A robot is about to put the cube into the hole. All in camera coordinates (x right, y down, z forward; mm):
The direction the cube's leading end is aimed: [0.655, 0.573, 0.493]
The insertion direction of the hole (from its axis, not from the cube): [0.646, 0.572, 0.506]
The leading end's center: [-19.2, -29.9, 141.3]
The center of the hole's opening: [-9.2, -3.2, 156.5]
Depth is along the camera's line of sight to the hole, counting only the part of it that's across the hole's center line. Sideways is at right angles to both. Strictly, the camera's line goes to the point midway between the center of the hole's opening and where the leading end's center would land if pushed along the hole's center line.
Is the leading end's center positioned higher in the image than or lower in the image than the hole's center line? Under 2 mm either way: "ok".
Higher
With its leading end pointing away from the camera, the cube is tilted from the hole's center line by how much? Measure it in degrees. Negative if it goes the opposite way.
-1
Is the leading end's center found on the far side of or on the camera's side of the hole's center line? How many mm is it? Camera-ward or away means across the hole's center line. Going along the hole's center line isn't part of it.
0 mm
